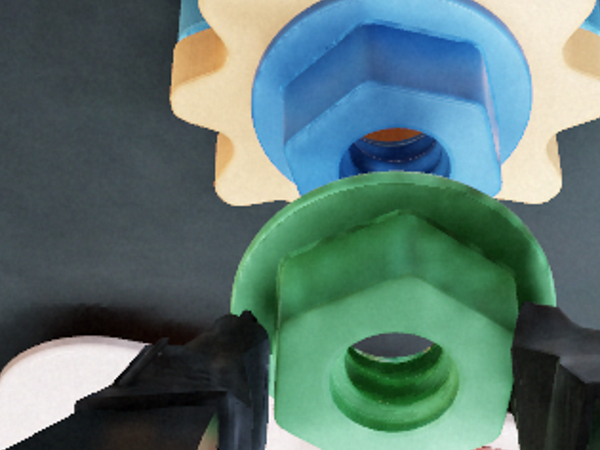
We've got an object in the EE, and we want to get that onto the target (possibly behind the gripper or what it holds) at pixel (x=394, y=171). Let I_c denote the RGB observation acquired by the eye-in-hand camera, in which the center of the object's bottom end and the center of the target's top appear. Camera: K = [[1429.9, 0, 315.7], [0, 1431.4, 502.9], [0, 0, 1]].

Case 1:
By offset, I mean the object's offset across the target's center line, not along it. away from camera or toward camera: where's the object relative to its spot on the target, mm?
toward camera, 2.7 mm
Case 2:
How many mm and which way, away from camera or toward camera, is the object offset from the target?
2.7 mm toward the camera.
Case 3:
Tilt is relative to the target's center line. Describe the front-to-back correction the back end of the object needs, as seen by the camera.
Leaning away from the camera
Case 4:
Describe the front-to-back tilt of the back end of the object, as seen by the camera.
Leaning toward the camera
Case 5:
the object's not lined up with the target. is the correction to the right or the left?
to the right
